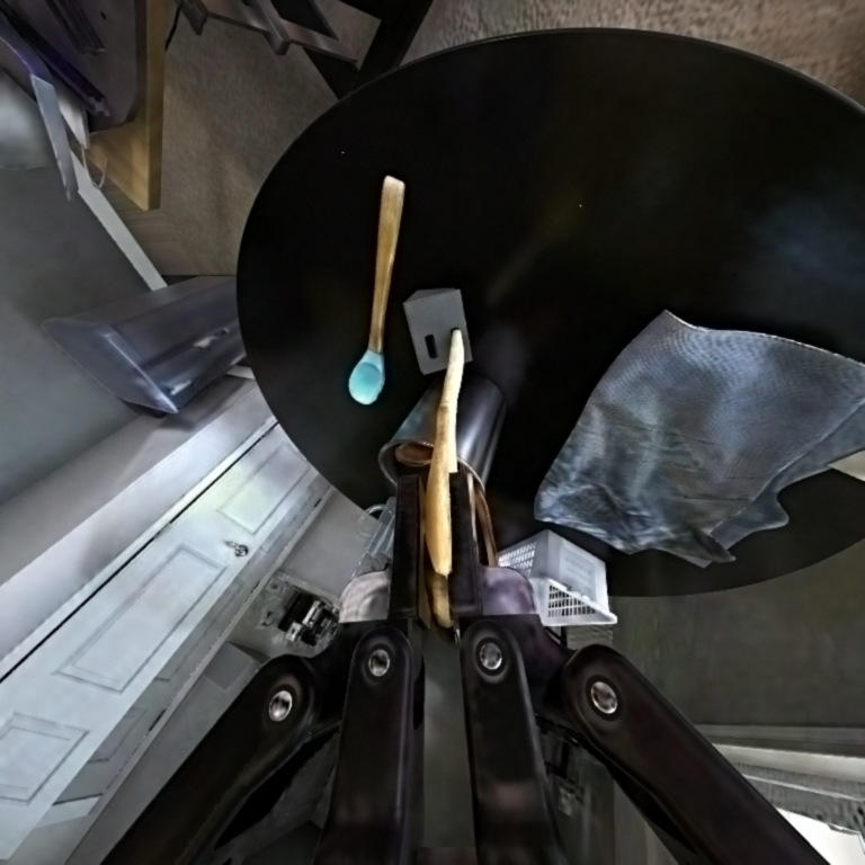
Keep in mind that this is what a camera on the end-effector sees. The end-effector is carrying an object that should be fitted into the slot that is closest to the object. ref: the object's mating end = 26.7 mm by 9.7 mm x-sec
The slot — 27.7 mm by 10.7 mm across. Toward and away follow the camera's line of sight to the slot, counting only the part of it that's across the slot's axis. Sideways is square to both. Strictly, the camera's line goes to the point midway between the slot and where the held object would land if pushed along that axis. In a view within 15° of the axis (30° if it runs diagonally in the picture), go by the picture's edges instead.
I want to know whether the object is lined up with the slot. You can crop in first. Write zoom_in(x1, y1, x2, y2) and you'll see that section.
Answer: zoom_in(420, 270, 540, 390)
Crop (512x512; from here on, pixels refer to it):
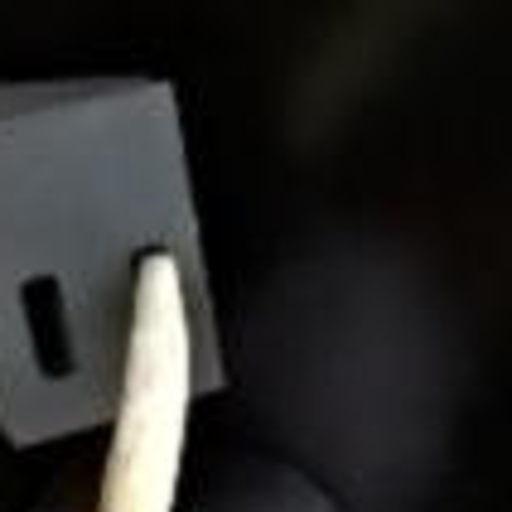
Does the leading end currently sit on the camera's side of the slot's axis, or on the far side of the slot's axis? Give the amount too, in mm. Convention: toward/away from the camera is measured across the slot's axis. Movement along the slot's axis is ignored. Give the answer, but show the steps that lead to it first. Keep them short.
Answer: Leading end at (163, 303), slot at (157, 298)
Gap along the axis ≈ 8.5 mm
Pushed straight in, it lands at (156, 299)
Its miss has a component of 0.8 px towards the camera
Scale that way ≈ 3.54 px/mm
Offset = 0.8 / 3.54 = 0.2 mm
=> camera's side, 0.2 mm
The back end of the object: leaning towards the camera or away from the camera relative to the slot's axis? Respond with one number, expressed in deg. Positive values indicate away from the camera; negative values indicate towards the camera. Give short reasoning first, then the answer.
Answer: Leading end at (163, 303)
50 mm back along its center line: (158, 355)
If it were straight, that would be at (217, 332)
The difference has a component of 38.6 px towards the camera
At about 4.11 px/mm, that's 38.6 / 4.11 = 9.4 mm
Its back end leans asin(9.4 / 50) = 11° that way, so its leading end points away from the camera
=> -11
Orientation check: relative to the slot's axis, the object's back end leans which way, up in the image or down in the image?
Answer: down
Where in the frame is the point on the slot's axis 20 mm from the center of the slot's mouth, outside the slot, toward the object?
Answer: (176, 308)
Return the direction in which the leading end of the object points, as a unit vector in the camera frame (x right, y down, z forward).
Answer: [0.10, -0.51, 0.85]
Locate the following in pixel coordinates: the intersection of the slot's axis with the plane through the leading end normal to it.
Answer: (165, 302)
